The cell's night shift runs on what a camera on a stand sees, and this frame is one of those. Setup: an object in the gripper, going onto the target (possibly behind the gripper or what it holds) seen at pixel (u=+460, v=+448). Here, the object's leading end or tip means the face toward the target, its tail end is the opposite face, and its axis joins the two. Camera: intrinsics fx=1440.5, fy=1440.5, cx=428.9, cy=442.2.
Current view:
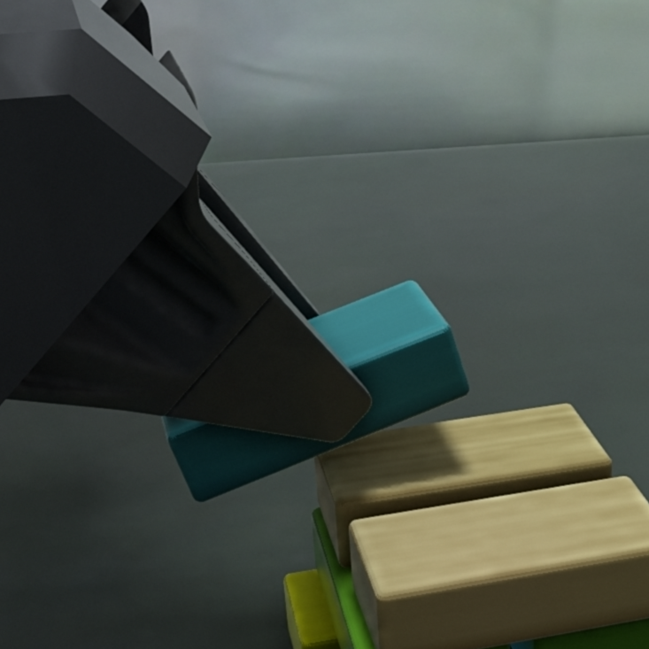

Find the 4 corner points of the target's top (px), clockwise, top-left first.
(310, 438), (571, 399), (615, 459), (335, 504)
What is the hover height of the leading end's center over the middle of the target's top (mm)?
9 mm
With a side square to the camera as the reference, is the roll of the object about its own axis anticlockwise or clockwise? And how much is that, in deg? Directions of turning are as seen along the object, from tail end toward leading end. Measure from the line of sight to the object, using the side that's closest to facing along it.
Anticlockwise, 2°
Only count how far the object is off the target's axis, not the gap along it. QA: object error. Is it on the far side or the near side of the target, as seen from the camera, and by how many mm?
Near side, 3 mm
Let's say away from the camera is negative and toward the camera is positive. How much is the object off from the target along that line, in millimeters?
+3 mm
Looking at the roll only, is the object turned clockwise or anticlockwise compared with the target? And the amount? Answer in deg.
Anticlockwise, 2°
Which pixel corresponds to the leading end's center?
(322, 421)
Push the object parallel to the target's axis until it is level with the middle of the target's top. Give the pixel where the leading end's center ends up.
(325, 463)
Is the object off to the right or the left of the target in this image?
The left
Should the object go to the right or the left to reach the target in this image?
The right
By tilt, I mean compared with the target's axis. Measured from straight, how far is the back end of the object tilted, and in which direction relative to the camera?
2°, toward the camera
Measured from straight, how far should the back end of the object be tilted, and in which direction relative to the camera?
2°, away from the camera
